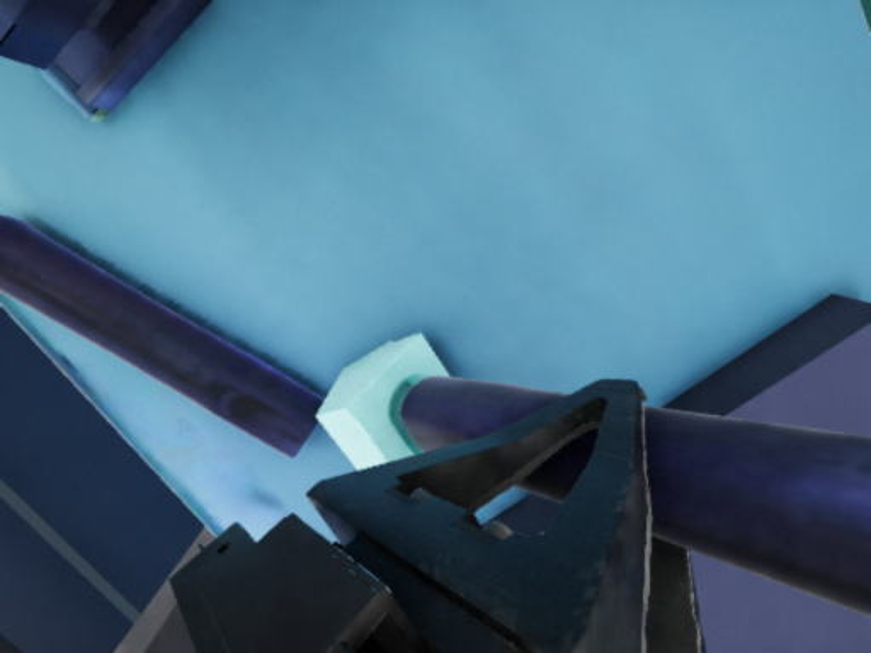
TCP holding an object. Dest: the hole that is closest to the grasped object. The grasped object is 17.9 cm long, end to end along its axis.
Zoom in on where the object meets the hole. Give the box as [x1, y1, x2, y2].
[320, 160, 760, 600]
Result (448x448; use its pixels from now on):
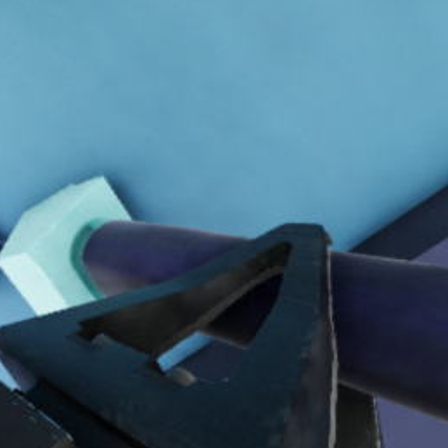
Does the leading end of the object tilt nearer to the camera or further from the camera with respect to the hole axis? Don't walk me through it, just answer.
Further
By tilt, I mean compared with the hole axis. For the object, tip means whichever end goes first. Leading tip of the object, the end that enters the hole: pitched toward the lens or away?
Away
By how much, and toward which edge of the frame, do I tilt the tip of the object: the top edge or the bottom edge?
15° toward the bottom edge
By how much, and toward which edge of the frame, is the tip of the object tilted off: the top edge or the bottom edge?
15° toward the top edge
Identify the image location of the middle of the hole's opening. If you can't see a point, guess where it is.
[104, 260]
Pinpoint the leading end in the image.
[113, 258]
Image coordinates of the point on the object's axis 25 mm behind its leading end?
[151, 267]
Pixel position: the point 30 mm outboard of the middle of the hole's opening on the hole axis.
[155, 250]
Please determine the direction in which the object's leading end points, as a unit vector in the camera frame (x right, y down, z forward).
[-0.59, 0.01, 0.81]
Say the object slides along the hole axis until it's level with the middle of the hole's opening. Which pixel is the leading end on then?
[104, 260]
